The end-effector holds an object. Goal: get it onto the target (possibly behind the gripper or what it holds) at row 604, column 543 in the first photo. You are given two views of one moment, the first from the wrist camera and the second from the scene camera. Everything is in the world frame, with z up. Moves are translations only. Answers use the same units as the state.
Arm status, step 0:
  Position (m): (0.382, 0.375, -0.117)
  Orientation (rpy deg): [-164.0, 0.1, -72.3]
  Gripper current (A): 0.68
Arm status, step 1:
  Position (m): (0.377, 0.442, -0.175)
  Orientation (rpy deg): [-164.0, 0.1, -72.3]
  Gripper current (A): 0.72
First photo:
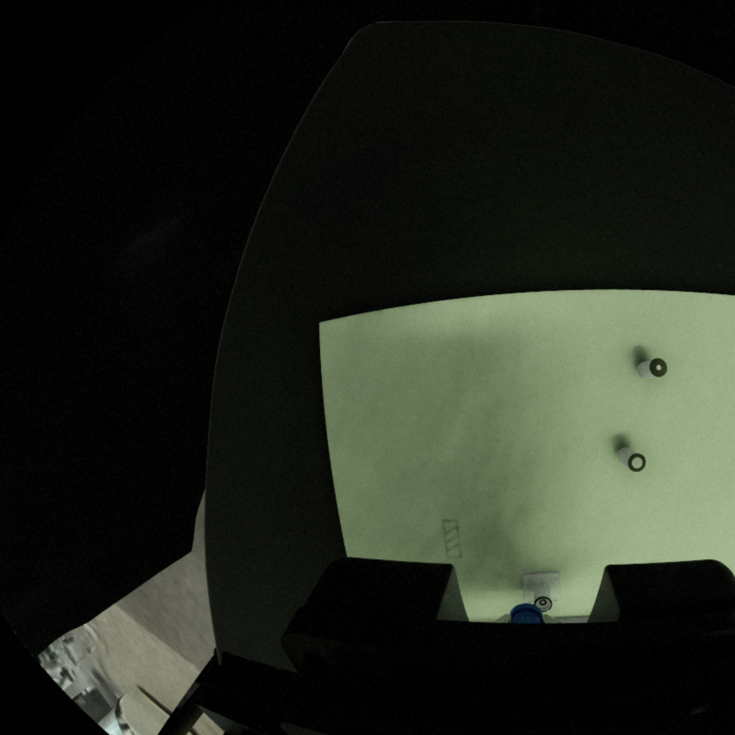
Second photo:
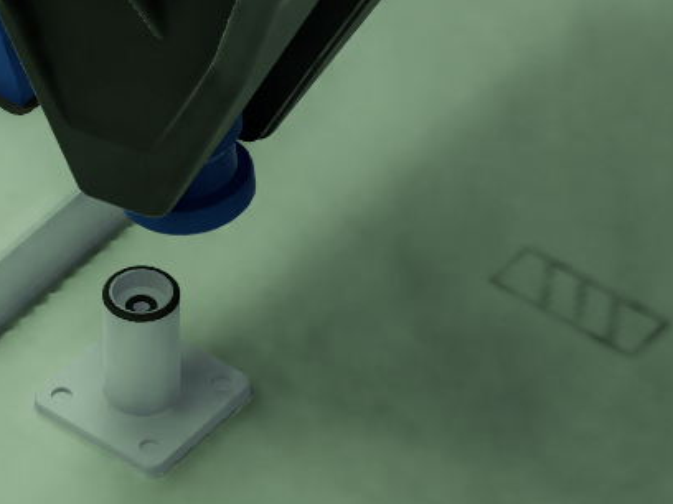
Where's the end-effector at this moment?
(0.377, 0.442, -0.175)
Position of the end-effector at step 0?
(0.382, 0.375, -0.117)
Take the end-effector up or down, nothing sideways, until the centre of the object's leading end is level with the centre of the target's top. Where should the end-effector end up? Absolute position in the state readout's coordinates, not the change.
(0.377, 0.442, -0.184)
